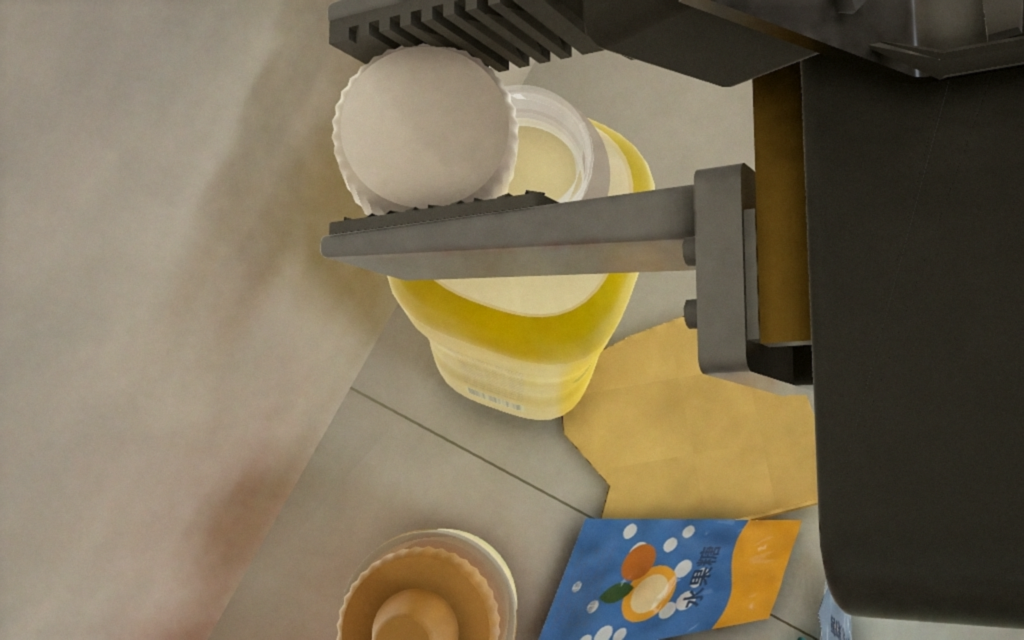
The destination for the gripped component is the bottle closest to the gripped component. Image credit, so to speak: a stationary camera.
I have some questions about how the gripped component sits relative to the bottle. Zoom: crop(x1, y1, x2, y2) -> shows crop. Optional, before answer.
crop(100, 0, 620, 520)
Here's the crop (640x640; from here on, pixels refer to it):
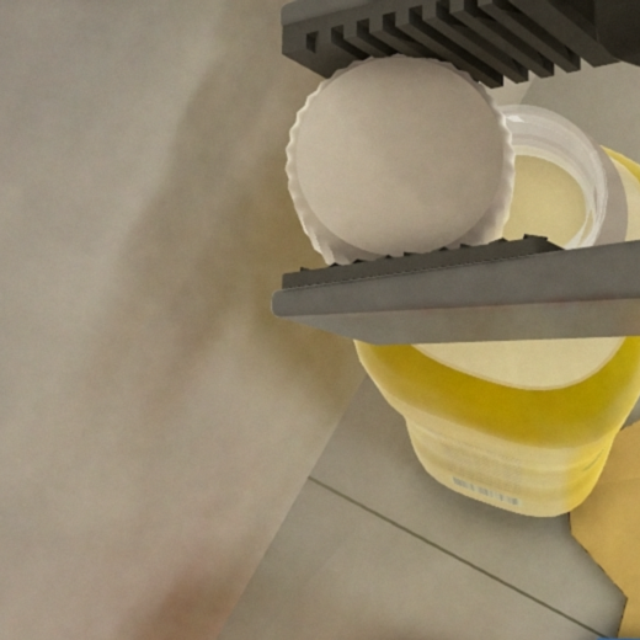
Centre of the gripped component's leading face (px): [404, 191]
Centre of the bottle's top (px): [517, 186]
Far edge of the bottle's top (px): [505, 104]
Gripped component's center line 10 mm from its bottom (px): [401, 168]
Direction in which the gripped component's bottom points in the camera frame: [-0.03, 0.16, 0.99]
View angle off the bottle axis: 19 degrees
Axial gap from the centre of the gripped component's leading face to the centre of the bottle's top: 4.4 mm
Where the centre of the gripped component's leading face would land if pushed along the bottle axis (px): [407, 201]
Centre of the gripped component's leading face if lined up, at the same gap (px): [517, 176]
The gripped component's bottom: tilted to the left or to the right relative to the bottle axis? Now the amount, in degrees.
2 degrees left
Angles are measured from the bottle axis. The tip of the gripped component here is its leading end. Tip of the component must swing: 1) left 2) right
2
